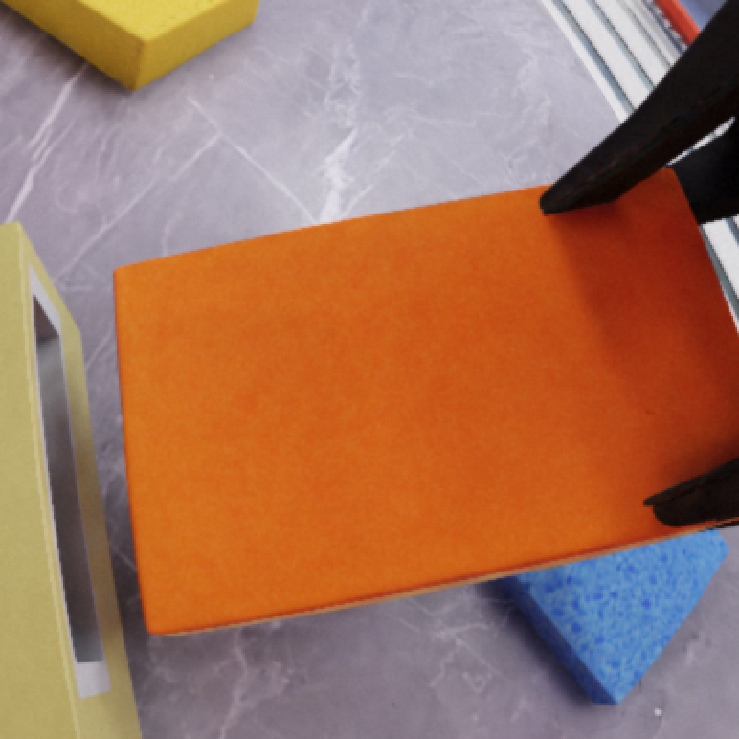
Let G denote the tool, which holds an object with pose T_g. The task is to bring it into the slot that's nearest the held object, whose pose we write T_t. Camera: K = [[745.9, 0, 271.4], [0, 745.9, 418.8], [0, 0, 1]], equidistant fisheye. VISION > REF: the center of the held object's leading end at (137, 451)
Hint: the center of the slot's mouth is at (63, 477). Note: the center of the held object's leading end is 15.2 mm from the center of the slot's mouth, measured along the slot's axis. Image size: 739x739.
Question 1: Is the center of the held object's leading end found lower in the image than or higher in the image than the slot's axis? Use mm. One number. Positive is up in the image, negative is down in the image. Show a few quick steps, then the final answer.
Leading end at (137, 451), slot at (63, 477)
Gap along the axis ≈ 15.2 mm
Pushed straight in, it lands at (60, 465)
Its miss has a component of 12.0 px up in the image
Scale that way ≈ 5.22 px/mm
Offset = 12.0 / 5.22 = 2.3 mm
Final answer: 2.3
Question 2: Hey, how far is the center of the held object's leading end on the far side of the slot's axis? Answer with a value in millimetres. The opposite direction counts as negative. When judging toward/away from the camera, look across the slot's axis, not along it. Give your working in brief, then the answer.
Leading end at (137, 451), slot at (63, 477)
Gap along the axis ≈ 15.2 mm
Pushed straight in, it lands at (60, 465)
Its miss has a component of 0.6 px towards the camera
Scale that way ≈ 1.17 px/mm
Offset = 0.6 / 1.17 = 0.5 mm
Final answer: -0.5
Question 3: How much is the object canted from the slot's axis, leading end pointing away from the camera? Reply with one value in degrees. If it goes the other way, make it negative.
10
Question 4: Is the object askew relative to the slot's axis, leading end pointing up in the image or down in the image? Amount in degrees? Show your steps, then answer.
Leading end at (137, 451)
50 mm back along its center line: (400, 402)
If it were straight, that would be at (394, 401)
The difference has a component of 1.8 px down in the image
At about 5.35 px/mm, that's 1.8 / 5.35 = 0.3 mm
Its back end leans asin(0.3 / 50) = 0° that way
Final answer: 0°
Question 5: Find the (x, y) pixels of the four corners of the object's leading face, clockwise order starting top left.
(107, 267), (140, 311), (173, 636), (137, 634)
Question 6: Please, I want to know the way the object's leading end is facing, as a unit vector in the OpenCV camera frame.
[-0.98, 0.18, 0.11]
